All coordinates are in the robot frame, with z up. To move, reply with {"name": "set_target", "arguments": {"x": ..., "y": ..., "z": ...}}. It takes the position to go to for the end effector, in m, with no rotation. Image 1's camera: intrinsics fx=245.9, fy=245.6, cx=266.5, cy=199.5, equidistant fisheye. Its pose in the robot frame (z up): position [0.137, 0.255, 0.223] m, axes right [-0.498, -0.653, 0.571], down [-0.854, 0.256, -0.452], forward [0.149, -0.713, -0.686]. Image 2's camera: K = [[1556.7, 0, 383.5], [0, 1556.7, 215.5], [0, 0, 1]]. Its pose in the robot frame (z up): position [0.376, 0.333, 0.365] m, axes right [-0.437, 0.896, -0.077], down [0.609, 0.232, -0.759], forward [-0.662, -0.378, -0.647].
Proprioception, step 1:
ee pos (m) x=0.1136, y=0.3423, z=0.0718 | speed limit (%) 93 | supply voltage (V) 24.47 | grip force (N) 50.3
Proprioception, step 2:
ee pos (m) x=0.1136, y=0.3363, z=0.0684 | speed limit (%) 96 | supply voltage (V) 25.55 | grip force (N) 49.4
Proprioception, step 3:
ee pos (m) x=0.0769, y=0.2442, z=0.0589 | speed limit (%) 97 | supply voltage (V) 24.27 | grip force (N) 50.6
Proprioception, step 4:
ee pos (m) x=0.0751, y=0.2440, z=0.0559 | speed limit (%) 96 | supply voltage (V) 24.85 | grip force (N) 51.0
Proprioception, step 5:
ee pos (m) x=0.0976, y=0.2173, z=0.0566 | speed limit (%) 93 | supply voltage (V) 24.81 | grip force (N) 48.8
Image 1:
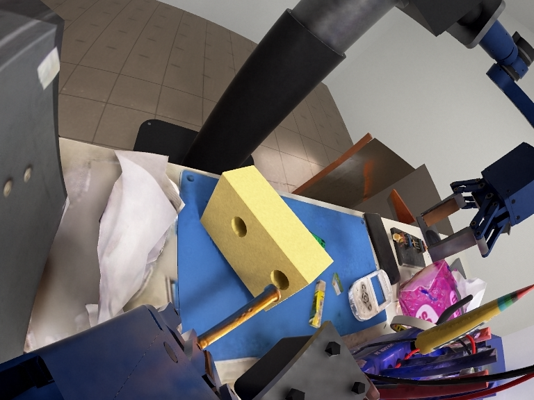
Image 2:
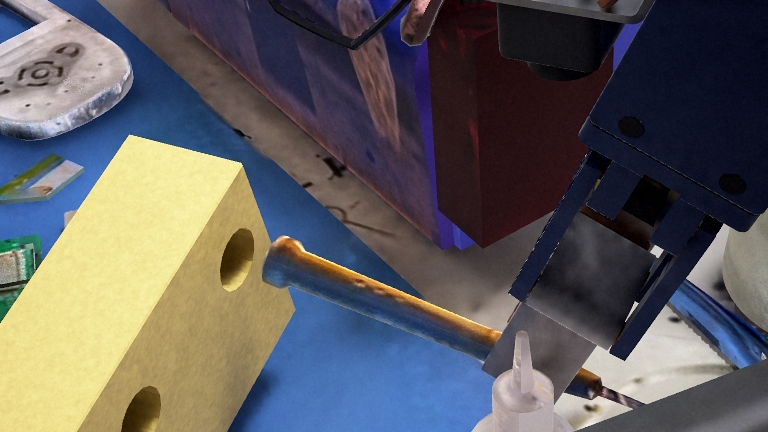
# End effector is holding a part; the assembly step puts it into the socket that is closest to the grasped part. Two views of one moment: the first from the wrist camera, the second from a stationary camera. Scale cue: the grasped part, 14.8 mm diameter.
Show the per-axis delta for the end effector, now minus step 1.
x=-0.0160, y=-0.1250, z=-0.0152
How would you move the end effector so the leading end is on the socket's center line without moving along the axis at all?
{"name": "set_target", "arguments": {"x": 0.1030, "y": 0.2173, "z": 0.0579}}
